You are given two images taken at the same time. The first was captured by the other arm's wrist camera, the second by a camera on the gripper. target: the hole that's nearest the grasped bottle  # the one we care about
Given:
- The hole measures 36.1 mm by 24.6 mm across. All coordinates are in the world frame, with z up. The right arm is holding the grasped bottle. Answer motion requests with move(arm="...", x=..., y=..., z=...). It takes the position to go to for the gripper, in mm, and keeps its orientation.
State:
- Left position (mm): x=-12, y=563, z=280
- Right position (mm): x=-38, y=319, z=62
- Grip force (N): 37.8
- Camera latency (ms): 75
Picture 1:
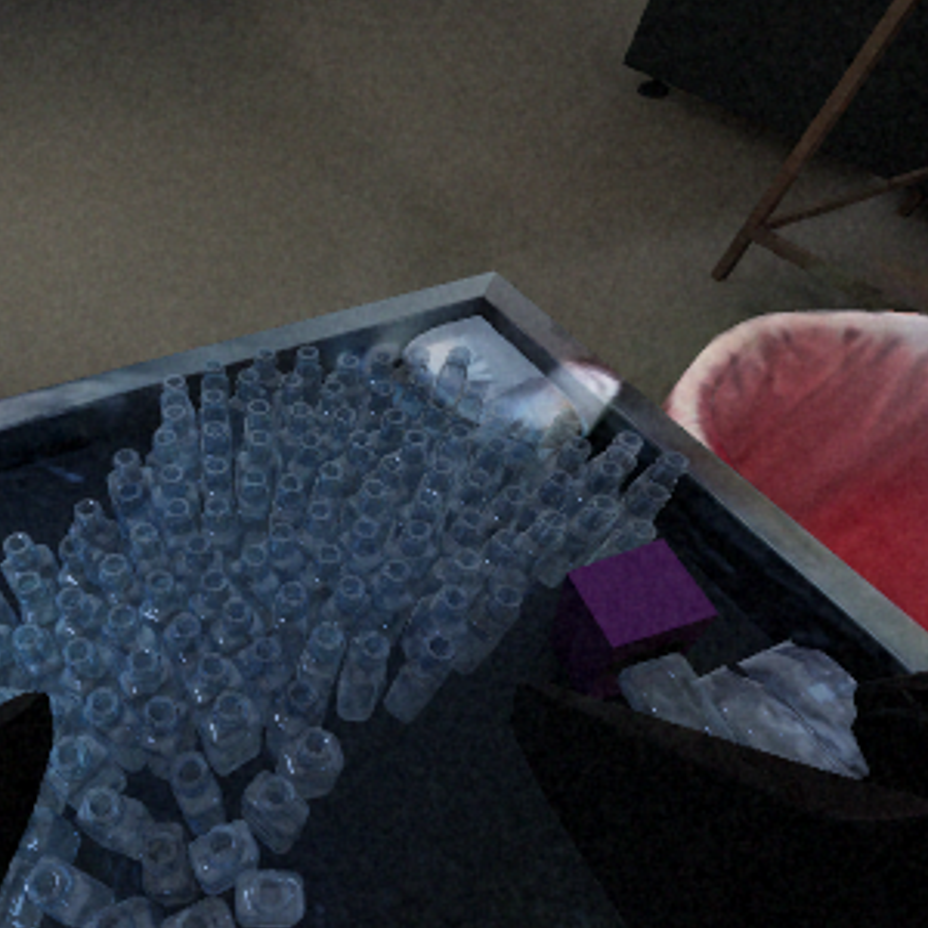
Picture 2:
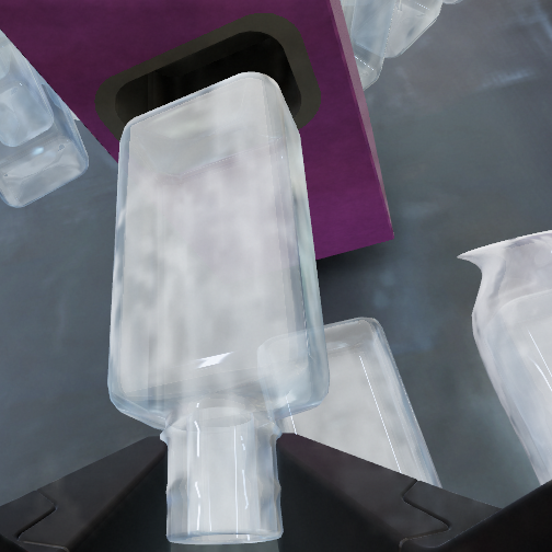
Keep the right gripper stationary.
move(arm="right", x=-38, y=319, z=62)
